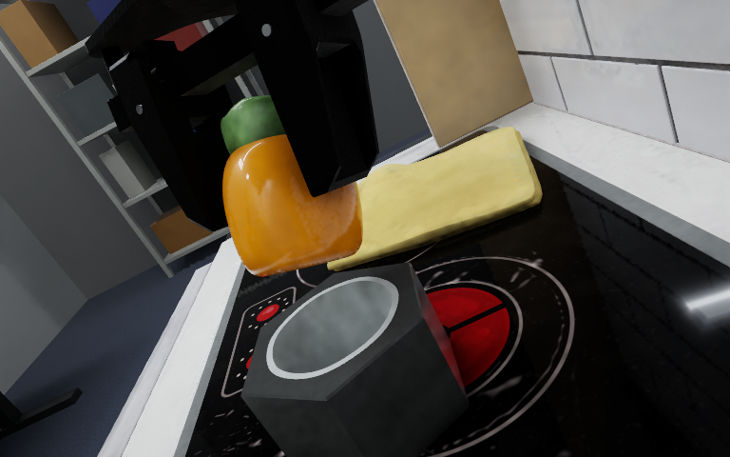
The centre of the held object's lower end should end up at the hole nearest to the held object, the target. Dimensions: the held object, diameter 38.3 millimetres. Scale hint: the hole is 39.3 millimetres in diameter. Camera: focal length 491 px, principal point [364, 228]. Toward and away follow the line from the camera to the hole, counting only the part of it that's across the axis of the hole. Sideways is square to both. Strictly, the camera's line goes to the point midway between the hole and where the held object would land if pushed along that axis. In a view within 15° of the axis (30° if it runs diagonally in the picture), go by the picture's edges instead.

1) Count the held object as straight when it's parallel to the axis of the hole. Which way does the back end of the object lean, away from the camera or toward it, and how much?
Away from the camera, 23 degrees.
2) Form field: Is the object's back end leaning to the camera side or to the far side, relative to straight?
The back end leans 23° to the far side.
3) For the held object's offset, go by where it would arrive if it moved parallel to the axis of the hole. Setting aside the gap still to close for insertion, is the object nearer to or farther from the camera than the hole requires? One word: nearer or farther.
farther
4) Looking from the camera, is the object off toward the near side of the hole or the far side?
Far side
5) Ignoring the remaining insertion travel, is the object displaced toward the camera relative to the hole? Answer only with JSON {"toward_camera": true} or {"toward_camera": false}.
{"toward_camera": false}
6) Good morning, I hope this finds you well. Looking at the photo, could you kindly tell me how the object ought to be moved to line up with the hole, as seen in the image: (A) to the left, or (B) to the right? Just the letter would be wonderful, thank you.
A
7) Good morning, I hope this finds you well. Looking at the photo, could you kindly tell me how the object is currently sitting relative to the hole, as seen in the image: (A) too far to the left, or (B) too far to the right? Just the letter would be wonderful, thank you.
B
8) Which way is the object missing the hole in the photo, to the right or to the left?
It's missing it to the right.
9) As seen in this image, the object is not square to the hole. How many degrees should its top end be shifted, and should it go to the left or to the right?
21 degrees, to the left
